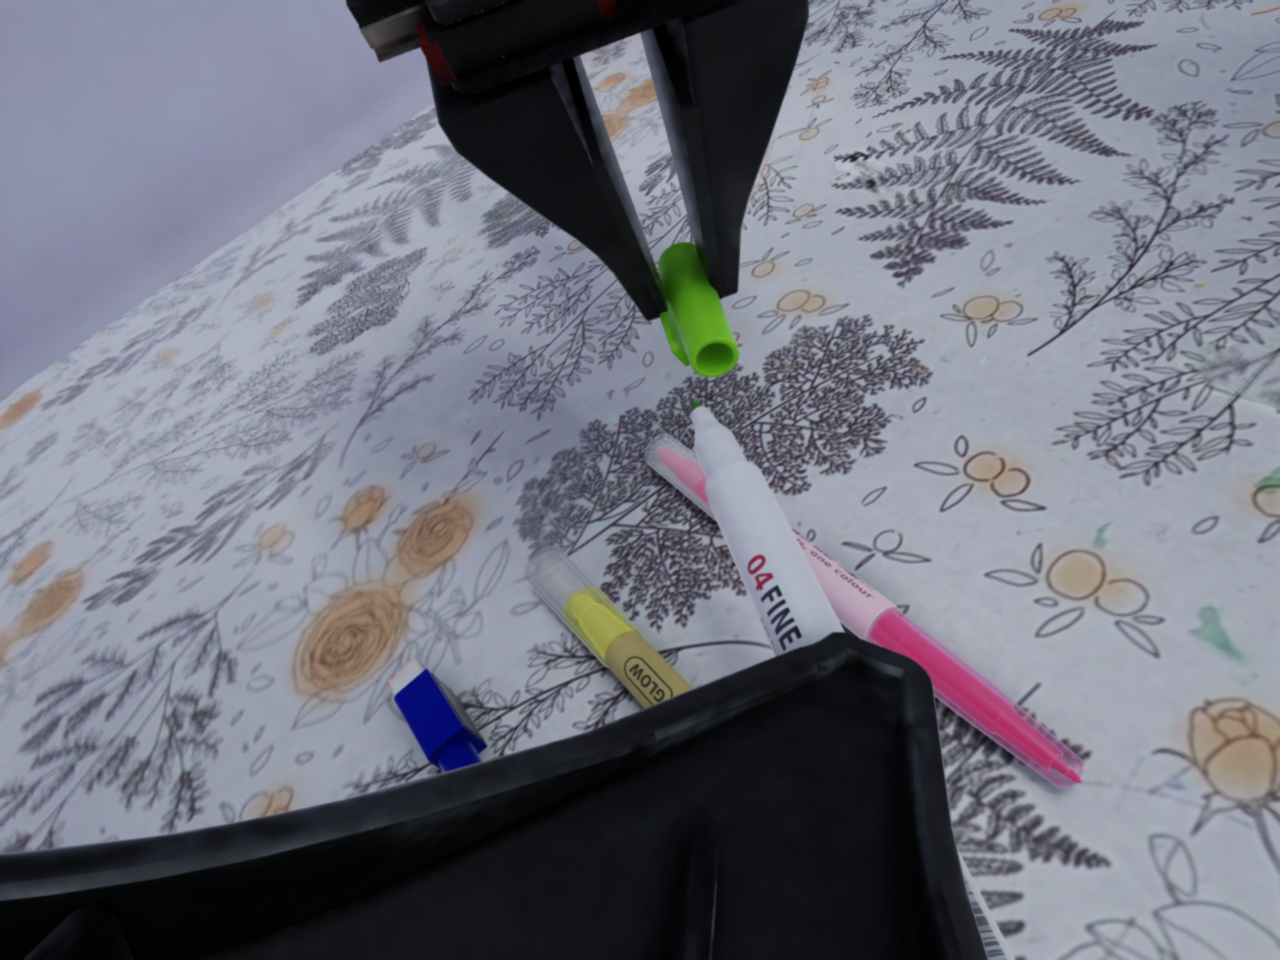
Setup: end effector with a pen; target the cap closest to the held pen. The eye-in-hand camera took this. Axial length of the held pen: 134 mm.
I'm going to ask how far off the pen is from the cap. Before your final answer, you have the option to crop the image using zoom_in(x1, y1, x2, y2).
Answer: zoom_in(550, 110, 940, 500)
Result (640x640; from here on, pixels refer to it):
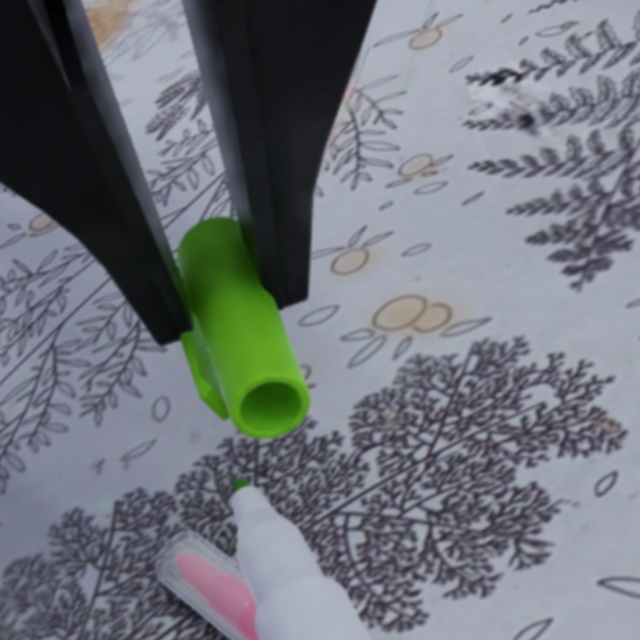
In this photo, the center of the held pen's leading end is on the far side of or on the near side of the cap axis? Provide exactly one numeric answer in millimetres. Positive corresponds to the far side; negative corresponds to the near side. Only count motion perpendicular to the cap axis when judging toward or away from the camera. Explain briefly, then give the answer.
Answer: Leading end at [237, 479], cap at [270, 407]
Gap along the axis ≈ 26.3 mm
Pushed straight in, it lands at [199, 352]
Its miss has a component of 75.4 px to the near side
Scale that way ≈ 6.04 px/mm
Offset = 75.4 / 6.04 = 12.5 mm
Answer: -12.5
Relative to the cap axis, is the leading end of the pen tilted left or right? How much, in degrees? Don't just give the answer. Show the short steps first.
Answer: Leading end at [237, 479]
20 mm back along its center line: [290, 590]
If it were straight, that would be at [273, 598]
The difference has a component of 18.6 px right
At about 9.47 px/mm, that's 18.6 / 9.47 = 2.0 mm
Its rear end leans asin(2.0 / 20) = 6° that way, so its leading end points left
Answer: Left, 6°
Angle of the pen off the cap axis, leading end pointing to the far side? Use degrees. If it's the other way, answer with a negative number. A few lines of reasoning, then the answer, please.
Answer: If it were straight, the pen would be seen about 41° from end-on
It's seen about 41° from end-on
Its rear end leans 41 - 41 = 0°
Answer: 0
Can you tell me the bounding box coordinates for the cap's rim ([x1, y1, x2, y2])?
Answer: [240, 381, 300, 432]
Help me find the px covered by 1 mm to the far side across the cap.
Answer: 5.8
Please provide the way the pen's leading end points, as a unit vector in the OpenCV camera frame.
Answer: [-0.23, -0.66, 0.72]
